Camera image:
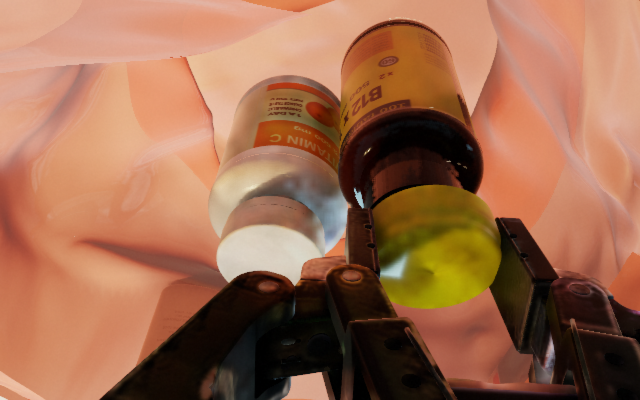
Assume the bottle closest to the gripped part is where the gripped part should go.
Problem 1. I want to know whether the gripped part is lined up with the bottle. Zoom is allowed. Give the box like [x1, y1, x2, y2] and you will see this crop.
[320, 110, 520, 310]
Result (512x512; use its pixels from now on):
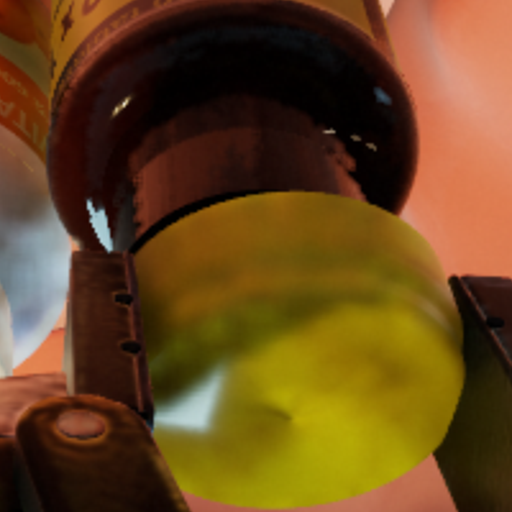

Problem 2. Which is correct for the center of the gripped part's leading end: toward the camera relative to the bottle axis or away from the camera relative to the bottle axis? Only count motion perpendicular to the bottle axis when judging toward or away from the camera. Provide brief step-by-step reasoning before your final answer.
Leading end at (275, 316), bottle at (248, 296)
Gap along the axis ≈ 3.2 mm
Pushed straight on, it lands at (272, 298)
Its miss has a component of 4.5 px away from the camera
Scale that way ≈ 6.12 px/mm
Offset = 4.5 / 6.12 = 0.7 mm
=> away

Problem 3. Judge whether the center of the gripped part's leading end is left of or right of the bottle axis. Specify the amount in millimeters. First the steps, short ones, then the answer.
Leading end at (275, 316), bottle at (248, 296)
Gap along the axis ≈ 3.2 mm
Pushed straight on, it lands at (272, 298)
Its miss has a component of 23.9 px right
Scale that way ≈ 8.42 px/mm
Offset = 23.9 / 8.42 = 2.8 mm
=> right, 2.8 mm

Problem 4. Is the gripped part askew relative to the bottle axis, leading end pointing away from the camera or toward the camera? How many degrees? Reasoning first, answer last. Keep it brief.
If it were straight, the gripped part would be seen about 43° from end-on
It's seen about 48° from end-on
Its back end leans 48 - 43 = 5° away from the camera, so its leading end points toward the camera
=> toward, 5°

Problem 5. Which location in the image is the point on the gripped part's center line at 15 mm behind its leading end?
(290, 414)

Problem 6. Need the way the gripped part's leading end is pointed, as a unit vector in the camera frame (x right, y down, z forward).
[0.03, -0.69, 0.72]

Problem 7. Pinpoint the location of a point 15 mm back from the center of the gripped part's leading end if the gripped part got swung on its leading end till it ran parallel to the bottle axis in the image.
(289, 408)
